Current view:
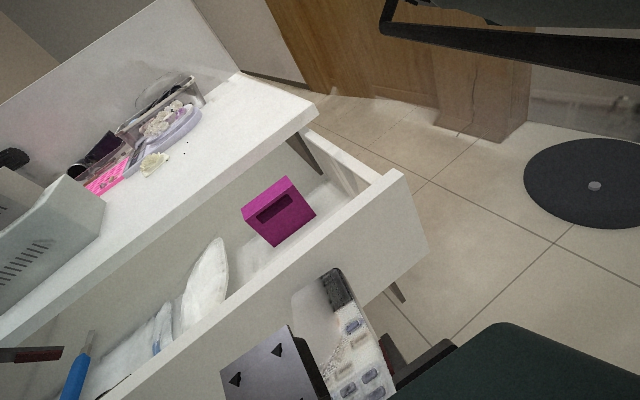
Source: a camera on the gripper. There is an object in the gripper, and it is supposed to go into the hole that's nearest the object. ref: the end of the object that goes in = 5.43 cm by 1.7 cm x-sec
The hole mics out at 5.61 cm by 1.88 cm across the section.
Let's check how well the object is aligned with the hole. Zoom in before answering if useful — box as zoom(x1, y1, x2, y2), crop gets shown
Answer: zoom(150, 20, 530, 400)
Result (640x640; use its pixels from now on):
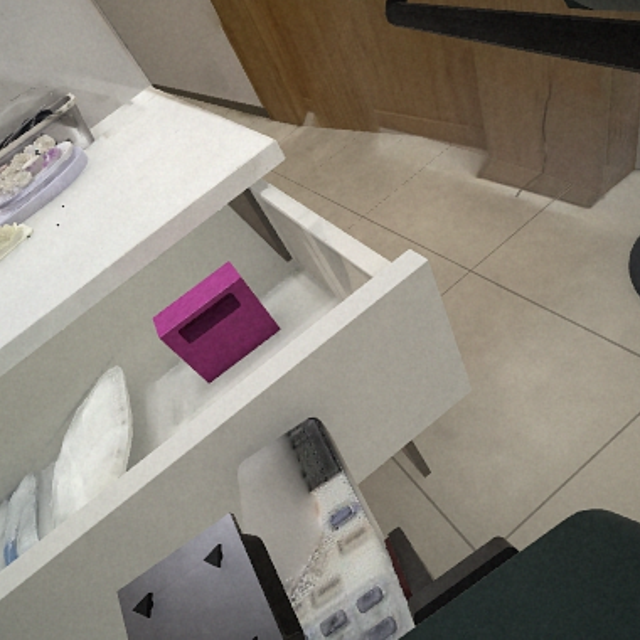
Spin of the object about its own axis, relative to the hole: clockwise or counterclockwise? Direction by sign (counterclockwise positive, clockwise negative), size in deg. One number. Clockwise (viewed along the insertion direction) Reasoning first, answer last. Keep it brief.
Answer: Across its leading end, its midline runs from (247, 470) to (317, 423)
Matched to the hole, that would run from (247, 471) to (317, 422)
So it's rolled about 2° clockwise
So: -2
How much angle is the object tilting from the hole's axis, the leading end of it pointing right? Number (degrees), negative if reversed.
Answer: 7
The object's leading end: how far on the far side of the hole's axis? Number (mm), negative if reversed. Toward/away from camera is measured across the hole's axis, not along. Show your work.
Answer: Leading end at (282, 447), hole at (210, 318)
Gap along the axis ≈ 155.2 mm
Pushed straight in, it lands at (208, 308)
Its miss has a component of 9.1 px towards the camera
Scale that way ≈ 0.97 px/mm
Offset = 9.1 / 0.97 = 9.4 mm
So: -9.4
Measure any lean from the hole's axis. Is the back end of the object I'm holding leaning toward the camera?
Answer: Yes.
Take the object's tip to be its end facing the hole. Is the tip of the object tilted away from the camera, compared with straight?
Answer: Yes
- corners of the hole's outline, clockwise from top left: (176, 331), (230, 291), (242, 305), (189, 344)
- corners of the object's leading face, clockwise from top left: (239, 461), (310, 413), (324, 433), (254, 479)
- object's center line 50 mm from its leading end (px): (303, 514)
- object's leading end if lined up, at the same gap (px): (282, 458)
